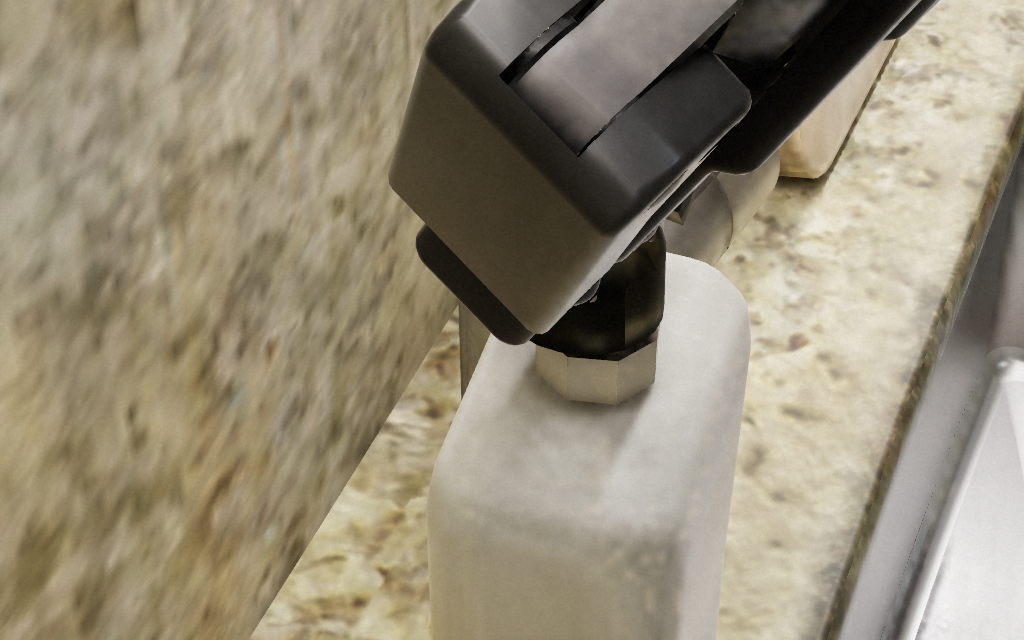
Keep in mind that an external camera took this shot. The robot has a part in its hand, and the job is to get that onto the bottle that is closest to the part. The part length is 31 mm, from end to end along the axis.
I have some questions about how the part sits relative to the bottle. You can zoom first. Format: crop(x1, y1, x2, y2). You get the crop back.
crop(430, 190, 680, 440)
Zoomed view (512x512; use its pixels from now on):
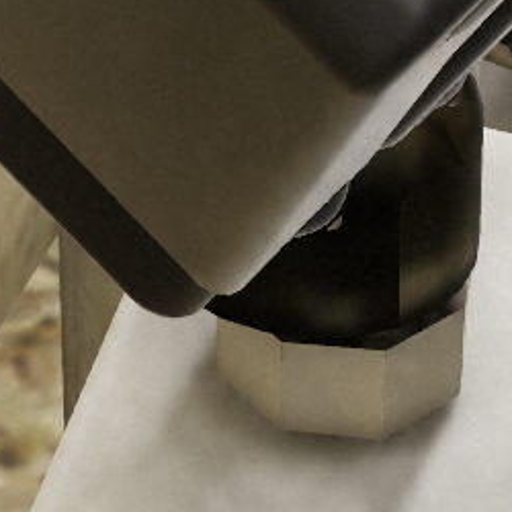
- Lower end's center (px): [307, 233]
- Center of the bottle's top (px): [345, 261]
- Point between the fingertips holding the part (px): [215, 98]
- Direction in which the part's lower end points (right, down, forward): [0.02, 0.75, 0.66]
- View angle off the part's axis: 49 degrees
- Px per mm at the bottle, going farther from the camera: 9.1
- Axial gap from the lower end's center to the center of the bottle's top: 2.0 mm
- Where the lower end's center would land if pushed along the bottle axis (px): [306, 252]
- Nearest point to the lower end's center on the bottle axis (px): [346, 242]
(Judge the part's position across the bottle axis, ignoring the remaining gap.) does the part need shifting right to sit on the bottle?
yes
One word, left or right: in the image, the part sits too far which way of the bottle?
left
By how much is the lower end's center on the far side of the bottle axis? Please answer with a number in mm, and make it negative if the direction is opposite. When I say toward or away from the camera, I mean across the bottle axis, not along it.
+0.9
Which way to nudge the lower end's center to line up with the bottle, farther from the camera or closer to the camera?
Closer
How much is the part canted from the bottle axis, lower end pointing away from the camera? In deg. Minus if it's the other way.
-1
